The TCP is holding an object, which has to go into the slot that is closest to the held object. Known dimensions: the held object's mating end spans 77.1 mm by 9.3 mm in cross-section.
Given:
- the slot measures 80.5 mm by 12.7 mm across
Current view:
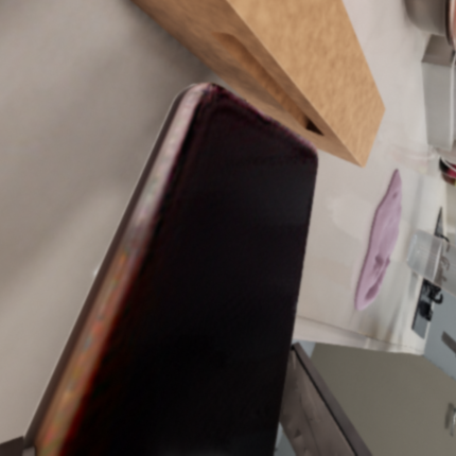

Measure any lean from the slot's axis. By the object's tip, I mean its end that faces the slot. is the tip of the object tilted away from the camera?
yes
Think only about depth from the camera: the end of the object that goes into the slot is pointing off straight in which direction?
Away from the camera
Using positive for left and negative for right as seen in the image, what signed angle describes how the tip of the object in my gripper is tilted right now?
14°
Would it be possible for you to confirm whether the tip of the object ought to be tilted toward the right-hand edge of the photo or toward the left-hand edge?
It ought to be tilted toward the right-hand edge.
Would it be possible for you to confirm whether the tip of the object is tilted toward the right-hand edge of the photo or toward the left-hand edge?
It is tilted toward the left-hand edge.
